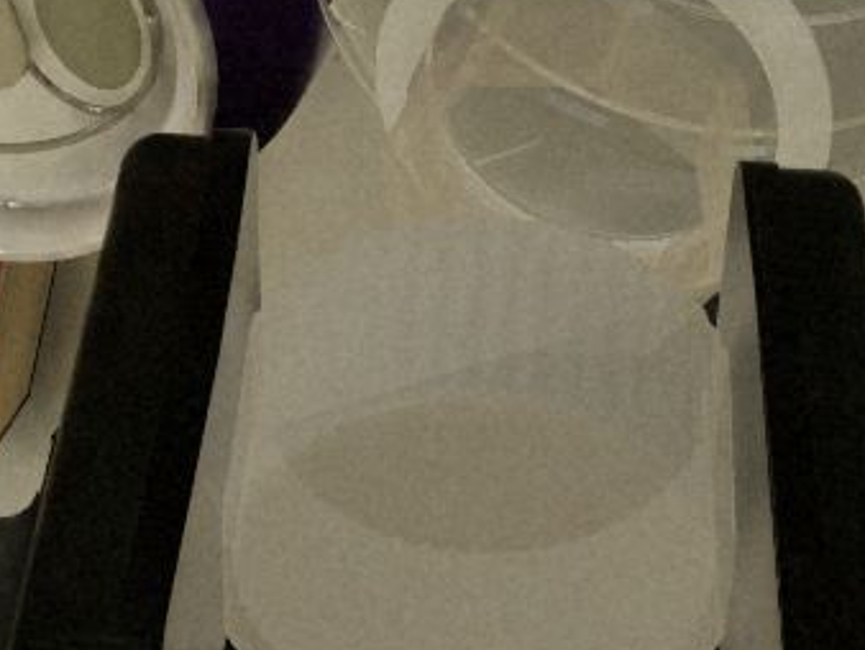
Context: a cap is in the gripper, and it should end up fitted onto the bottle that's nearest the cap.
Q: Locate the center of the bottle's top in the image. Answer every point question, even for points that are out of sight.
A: [556, 215]
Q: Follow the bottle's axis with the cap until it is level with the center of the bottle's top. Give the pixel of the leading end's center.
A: [561, 215]
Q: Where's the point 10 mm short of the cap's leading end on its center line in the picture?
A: [476, 539]
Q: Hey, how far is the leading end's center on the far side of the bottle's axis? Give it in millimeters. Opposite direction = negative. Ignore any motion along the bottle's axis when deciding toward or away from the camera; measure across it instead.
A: -0.2
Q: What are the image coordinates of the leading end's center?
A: [484, 402]
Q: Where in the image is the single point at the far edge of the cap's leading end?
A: [416, 565]
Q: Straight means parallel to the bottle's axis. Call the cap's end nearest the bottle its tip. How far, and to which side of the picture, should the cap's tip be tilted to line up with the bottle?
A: 14° to the right
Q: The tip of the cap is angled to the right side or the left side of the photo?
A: It is angled to the left side.
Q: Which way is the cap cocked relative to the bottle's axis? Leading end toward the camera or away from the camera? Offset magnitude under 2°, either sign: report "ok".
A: ok
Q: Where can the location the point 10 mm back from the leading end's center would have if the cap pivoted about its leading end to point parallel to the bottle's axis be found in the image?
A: [435, 523]
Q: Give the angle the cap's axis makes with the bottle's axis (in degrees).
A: 14°
